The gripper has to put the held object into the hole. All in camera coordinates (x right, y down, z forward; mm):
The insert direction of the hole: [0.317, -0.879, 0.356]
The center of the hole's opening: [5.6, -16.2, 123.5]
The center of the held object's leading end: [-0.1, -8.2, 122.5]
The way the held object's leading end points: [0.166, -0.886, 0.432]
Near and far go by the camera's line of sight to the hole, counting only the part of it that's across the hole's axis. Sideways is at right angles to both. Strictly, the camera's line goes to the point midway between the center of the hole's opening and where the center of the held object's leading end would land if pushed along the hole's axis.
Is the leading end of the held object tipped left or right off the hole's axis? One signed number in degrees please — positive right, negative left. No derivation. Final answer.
-8
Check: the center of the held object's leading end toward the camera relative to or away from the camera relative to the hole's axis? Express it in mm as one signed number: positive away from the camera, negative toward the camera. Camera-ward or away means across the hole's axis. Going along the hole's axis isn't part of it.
2.5
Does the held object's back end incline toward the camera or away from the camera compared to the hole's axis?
Toward
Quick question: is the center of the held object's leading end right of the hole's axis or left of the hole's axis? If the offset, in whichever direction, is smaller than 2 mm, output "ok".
Left
